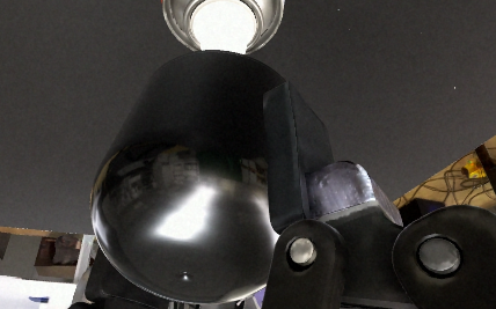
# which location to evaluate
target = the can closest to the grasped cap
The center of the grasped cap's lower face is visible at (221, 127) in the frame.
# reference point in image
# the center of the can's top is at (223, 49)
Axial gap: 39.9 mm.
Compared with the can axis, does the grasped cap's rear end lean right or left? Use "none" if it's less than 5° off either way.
left
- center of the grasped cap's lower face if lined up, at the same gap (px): (223, 132)
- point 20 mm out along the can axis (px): (223, 87)

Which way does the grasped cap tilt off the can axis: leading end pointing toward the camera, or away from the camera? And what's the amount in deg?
away, 15°

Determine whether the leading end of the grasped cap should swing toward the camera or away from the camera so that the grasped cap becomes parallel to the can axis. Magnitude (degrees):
toward, 15°
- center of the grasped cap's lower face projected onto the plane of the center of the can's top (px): (222, 44)
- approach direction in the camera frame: [-0.04, -0.83, 0.56]
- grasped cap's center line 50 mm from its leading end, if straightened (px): (221, 291)
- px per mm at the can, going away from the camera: 2.1

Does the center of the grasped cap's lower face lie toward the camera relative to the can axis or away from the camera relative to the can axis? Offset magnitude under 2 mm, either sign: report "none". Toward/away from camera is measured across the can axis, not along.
toward

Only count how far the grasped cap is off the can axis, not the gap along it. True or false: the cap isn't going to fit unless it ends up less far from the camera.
False
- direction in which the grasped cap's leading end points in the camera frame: [0.09, -0.64, 0.76]
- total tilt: 17°
